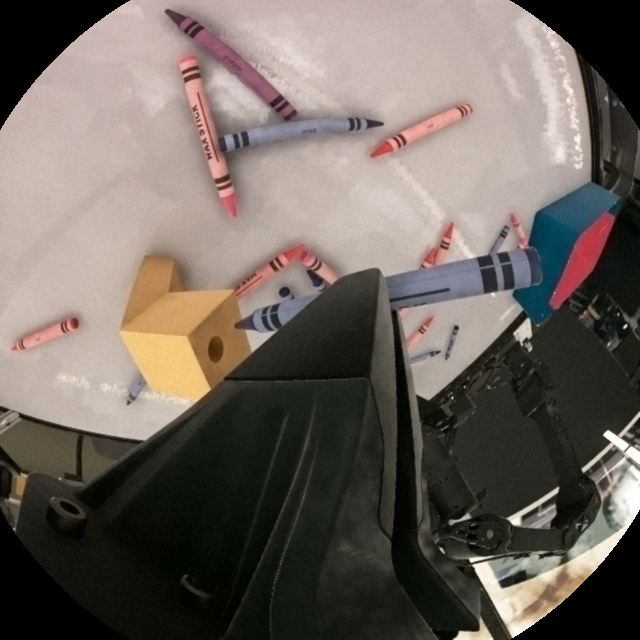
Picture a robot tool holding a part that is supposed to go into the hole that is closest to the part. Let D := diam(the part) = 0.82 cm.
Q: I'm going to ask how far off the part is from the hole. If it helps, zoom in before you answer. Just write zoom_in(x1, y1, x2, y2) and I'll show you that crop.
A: zoom_in(190, 270, 320, 400)
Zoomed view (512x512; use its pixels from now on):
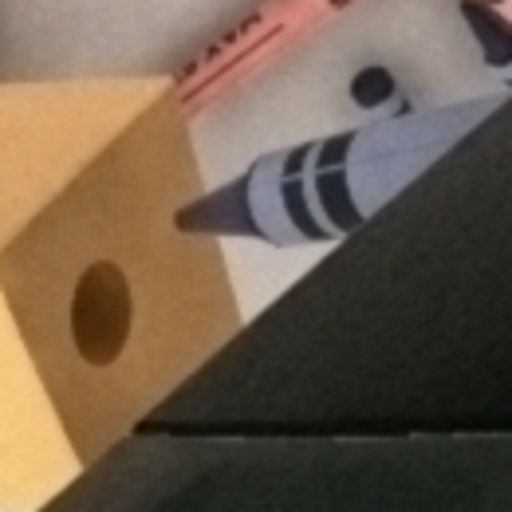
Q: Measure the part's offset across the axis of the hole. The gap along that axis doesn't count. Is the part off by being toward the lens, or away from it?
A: Away from the lens, 1.9 mm.
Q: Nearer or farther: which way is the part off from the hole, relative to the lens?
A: Farther
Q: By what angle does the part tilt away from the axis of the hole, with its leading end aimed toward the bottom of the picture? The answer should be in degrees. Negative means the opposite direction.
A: 8
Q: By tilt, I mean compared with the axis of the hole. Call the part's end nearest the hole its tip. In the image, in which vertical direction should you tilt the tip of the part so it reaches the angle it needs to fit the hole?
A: Up
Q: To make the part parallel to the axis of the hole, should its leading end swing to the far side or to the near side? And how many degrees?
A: 22 deg to the near side
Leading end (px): (181, 221)
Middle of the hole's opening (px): (102, 313)
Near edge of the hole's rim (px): (70, 313)
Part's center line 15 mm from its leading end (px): (290, 197)
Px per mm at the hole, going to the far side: 6.0
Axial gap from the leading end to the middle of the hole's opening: 7.2 mm
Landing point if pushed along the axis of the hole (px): (118, 219)
